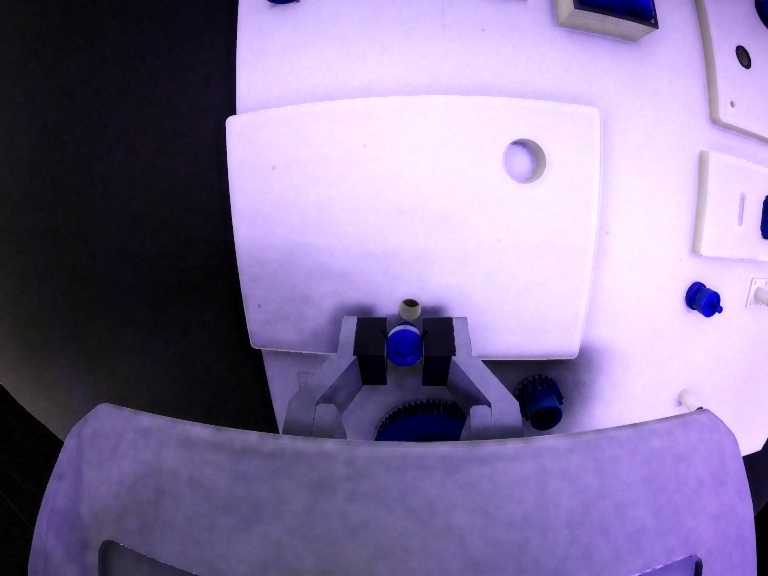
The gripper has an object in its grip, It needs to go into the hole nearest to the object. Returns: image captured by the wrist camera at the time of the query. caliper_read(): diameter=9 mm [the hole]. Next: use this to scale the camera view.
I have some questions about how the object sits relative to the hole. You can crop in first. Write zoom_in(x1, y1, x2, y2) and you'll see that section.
zoom_in(370, 270, 490, 390)
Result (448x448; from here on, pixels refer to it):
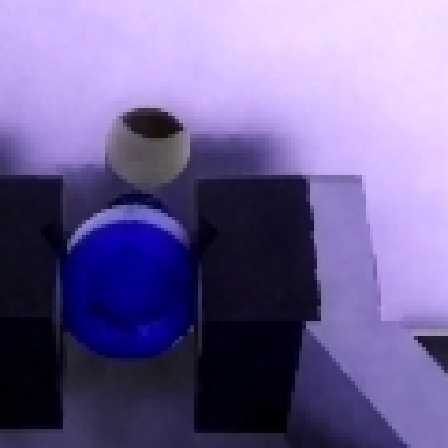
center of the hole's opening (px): (147, 148)
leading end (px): (137, 229)
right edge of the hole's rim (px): (188, 155)
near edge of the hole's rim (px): (154, 109)
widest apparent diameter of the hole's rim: 83 px
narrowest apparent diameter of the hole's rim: 77 px
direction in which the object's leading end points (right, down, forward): [0.08, -0.07, 0.99]
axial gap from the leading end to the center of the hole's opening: 2 mm
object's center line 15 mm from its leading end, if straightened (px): (125, 294)
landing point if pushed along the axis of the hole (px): (138, 221)
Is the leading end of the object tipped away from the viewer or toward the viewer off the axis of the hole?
away
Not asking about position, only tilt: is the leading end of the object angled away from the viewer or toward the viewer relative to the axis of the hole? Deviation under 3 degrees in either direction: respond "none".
away
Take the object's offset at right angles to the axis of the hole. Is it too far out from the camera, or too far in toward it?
Too far out from the camera, 9 mm.
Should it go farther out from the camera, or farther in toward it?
Farther in toward the camera, 9 mm.
